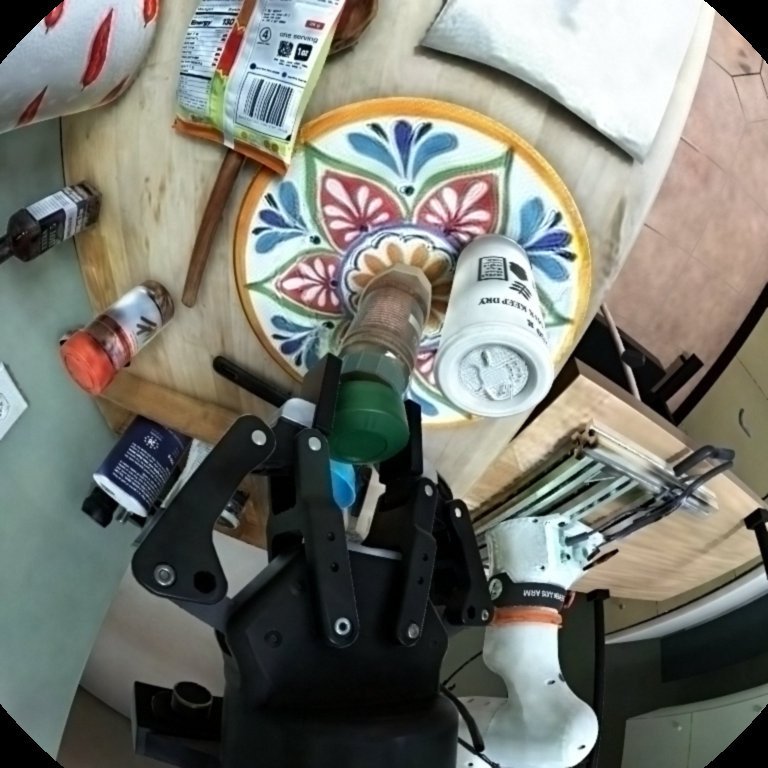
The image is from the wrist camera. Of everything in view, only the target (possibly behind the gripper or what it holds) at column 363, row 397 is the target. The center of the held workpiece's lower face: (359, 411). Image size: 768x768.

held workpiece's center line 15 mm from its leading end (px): (360, 439)
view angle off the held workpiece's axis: 51°
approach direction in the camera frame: [0.19, -0.66, 0.73]
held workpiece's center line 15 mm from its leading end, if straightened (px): (350, 437)
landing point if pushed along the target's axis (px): (364, 397)
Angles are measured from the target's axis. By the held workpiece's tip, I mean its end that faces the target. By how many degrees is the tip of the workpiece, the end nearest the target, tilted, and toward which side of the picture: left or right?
15° to the left
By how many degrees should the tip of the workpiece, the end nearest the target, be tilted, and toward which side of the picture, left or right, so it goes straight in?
15° to the right
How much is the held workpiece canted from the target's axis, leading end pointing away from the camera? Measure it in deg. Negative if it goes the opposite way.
0
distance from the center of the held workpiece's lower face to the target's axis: 0.4 mm
